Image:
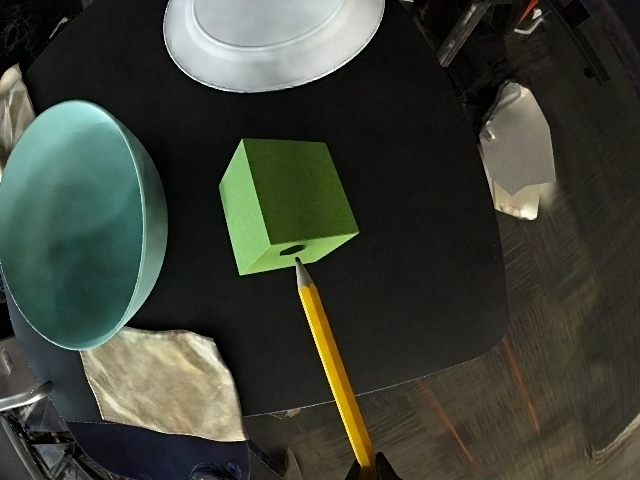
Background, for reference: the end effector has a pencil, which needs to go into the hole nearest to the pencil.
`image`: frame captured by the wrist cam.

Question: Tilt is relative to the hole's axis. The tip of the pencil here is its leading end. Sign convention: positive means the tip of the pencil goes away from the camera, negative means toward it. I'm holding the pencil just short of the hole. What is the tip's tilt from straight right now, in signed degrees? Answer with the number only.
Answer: 6
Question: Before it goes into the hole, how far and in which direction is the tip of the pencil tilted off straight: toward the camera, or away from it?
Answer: 6° away from the camera
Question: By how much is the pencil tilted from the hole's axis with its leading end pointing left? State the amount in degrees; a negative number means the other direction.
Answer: +1
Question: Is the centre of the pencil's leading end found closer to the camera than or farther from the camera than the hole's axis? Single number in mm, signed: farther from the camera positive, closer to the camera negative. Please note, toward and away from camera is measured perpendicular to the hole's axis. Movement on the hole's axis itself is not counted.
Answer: -2.6
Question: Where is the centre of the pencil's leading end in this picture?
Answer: (296, 257)
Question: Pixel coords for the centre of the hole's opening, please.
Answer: (293, 250)
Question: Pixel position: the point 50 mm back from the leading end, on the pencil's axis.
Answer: (334, 368)
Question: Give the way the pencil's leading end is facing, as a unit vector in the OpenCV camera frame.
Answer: [-0.32, -0.89, 0.34]
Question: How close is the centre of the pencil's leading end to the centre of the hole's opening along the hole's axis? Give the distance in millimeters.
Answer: 4.0 mm
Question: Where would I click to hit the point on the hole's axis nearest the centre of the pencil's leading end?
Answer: (295, 258)
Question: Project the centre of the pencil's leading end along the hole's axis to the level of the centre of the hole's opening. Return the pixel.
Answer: (293, 248)
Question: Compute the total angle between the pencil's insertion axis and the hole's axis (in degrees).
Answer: 6°
